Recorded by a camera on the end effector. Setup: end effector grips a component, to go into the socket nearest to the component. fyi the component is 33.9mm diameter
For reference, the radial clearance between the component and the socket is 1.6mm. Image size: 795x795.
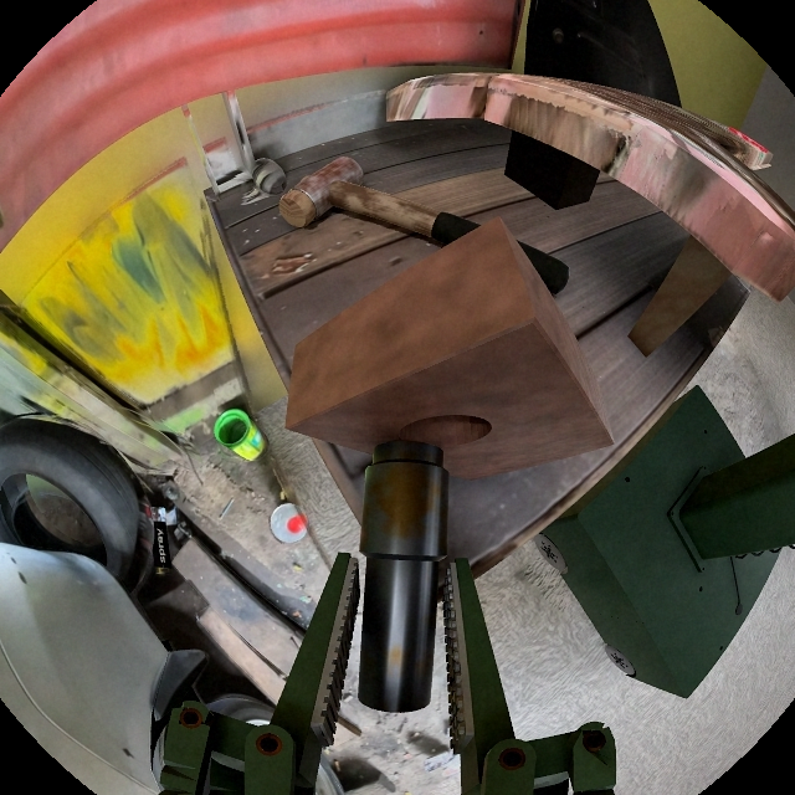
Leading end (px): (408, 447)
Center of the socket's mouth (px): (445, 433)
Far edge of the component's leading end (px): (410, 456)
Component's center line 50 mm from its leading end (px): (402, 569)
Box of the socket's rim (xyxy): [398, 414, 491, 447]
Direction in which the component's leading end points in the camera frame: [0.06, -0.90, 0.44]
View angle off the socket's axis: 71 deg
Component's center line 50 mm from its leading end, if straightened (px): (413, 569)
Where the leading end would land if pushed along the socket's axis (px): (408, 441)
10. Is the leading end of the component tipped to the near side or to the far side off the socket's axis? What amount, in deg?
Far side, 1 deg
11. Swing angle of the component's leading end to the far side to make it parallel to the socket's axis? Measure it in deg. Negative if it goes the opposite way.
-1
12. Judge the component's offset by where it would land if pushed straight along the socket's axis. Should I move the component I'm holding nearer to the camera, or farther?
I should move it nearer.
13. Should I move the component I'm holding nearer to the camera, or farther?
I should move it nearer.
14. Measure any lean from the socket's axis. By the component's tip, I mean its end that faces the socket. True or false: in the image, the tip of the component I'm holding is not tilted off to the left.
True
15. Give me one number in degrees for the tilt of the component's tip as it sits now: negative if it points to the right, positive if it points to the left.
-5°
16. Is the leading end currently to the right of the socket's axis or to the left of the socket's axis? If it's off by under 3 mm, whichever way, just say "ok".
Left
